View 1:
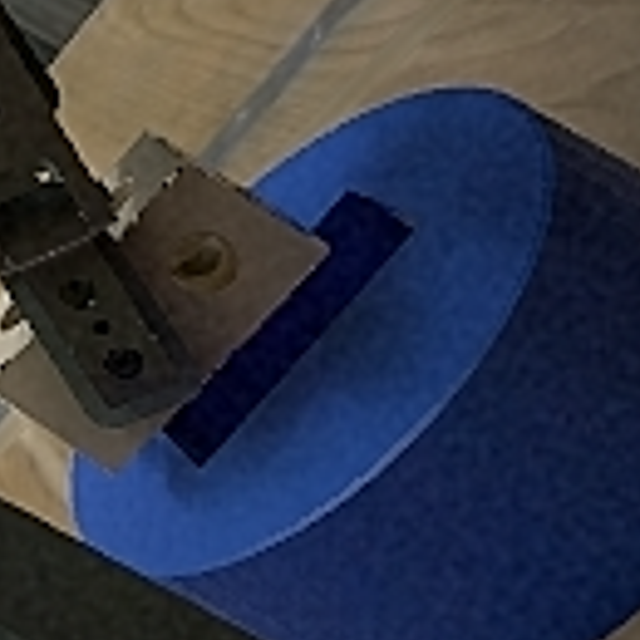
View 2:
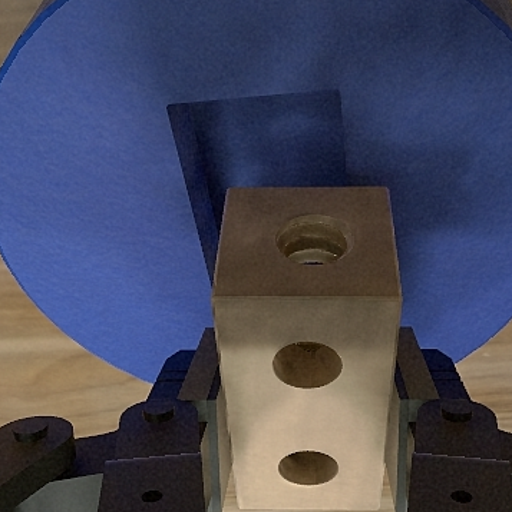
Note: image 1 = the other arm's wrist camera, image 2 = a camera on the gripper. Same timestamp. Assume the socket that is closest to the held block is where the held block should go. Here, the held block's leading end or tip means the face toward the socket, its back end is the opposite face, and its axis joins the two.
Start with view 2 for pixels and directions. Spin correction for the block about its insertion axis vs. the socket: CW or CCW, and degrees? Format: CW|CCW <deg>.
CCW 5
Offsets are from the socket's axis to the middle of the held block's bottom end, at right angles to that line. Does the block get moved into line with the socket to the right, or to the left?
left
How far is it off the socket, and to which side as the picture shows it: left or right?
7.8 mm to the right
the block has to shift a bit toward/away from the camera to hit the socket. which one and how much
toward, 9.8 mm
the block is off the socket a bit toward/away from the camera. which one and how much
away, 9.8 mm
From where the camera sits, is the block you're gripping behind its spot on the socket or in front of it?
Behind
